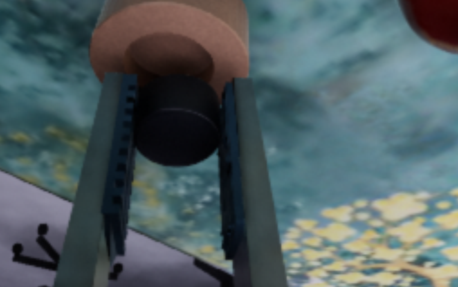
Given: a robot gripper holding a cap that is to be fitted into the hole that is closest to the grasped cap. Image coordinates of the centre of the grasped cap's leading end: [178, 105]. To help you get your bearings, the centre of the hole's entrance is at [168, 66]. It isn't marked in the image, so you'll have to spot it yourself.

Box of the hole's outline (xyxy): [123, 32, 214, 96]
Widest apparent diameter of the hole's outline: 92 px
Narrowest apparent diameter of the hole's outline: 62 px
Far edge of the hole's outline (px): [164, 95]
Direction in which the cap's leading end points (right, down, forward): [-0.03, -0.57, 0.82]
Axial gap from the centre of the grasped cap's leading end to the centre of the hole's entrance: 10.2 mm
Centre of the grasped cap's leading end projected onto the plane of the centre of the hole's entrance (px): [181, 80]
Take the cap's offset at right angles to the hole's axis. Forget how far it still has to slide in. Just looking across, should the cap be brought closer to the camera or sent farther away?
closer
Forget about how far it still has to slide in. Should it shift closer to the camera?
Yes
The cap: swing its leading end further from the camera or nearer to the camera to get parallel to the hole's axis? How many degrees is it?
8° nearer
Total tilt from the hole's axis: 9°
